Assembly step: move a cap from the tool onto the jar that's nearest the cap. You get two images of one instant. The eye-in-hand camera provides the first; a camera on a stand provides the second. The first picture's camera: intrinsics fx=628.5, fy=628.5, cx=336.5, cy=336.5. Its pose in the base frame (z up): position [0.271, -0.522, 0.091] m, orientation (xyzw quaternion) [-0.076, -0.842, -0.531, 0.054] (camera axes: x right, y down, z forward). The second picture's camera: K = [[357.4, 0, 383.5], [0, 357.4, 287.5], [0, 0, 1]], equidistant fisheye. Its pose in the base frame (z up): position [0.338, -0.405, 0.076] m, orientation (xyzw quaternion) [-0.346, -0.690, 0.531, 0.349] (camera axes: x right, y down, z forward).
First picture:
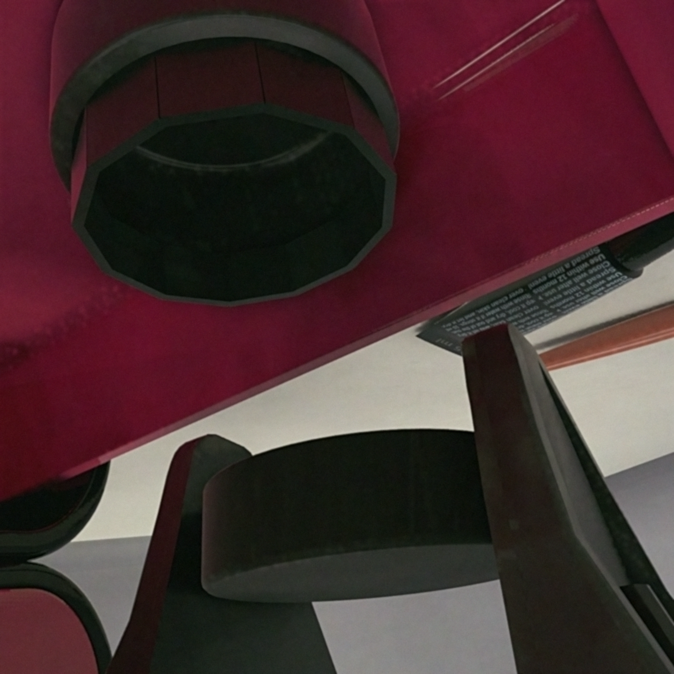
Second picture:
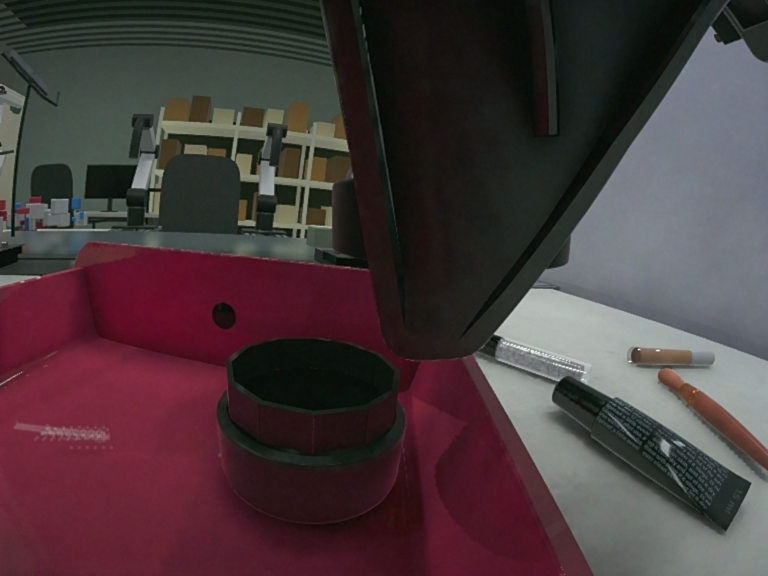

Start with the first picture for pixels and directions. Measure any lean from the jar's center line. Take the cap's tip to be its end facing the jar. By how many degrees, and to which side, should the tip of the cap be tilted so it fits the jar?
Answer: 5.2° to the left
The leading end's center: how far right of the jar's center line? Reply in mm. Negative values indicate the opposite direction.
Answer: 11
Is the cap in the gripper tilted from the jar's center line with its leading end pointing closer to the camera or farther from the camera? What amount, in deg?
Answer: 2.9 deg farther
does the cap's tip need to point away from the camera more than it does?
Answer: no
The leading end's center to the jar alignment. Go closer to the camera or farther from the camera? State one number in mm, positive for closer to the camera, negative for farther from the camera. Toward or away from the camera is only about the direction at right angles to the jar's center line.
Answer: 24
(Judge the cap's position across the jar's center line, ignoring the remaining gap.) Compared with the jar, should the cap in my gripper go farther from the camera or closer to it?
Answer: It should go closer to the camera.
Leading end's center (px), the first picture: x=369, y=484
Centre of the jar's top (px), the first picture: x=243, y=226
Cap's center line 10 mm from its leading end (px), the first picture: x=377, y=555
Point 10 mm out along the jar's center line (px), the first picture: x=251, y=292
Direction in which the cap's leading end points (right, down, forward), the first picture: [-0.08, -0.87, 0.48]
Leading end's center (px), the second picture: x=450, y=250
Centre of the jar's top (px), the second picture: x=313, y=367
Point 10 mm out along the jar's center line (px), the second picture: x=315, y=326
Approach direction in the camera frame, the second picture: [-0.11, 0.97, 0.19]
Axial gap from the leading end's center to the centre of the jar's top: 31 mm
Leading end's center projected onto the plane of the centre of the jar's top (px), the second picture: x=428, y=387
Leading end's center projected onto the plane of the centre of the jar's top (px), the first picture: x=333, y=302
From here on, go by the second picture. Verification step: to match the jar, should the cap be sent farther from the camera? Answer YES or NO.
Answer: YES
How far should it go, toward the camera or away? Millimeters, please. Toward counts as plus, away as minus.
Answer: -4 mm
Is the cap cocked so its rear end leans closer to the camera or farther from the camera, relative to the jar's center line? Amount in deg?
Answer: 2.7 deg closer
